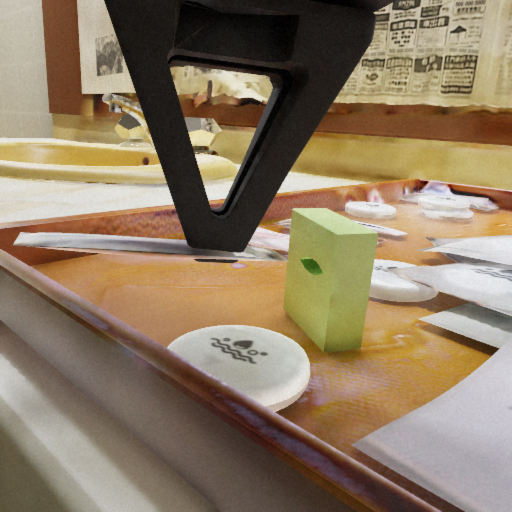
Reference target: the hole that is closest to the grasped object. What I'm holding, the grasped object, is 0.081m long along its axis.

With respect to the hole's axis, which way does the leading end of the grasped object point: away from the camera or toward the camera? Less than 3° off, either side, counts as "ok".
toward
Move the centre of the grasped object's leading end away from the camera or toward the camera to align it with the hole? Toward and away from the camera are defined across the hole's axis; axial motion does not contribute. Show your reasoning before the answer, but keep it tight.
Leading end at (281, 254), hole at (311, 265)
Gap along the axis ≈ 12.2 mm
Pushed straight in, it lands at (314, 253)
Its miss has a component of 4.0 px toward the camera
Scale that way ≈ 1.32 px/mm
Offset = 4.0 / 1.32 = 3.0 mm
=> away
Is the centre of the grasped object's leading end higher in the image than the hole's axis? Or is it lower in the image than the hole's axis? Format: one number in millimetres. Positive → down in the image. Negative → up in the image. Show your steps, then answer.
Leading end at (281, 254), hole at (311, 265)
Gap along the axis ≈ 12.2 mm
Pushed straight in, it lands at (314, 253)
Its miss has a component of 12.4 px up in the image
Scale that way ≈ 2.89 px/mm
Offset = 12.4 / 2.89 = 4.3 mm
=> -4.3
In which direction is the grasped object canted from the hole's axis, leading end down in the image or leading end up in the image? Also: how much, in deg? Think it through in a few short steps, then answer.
Leading end at (281, 254)
50 mm back along its center line: (126, 245)
If it were straight, that would be at (126, 262)
The difference has a component of 17.8 px up in the image
At about 3.32 px/mm, that's 17.8 / 3.32 = 5.4 mm
Its tail end leans asin(5.4 / 50) = 6° that way, so its leading end points down in the image
=> down, 6°
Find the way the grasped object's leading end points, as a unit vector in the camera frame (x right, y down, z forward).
[0.96, 0.06, 0.26]
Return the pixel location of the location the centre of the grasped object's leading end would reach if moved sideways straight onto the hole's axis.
(278, 267)
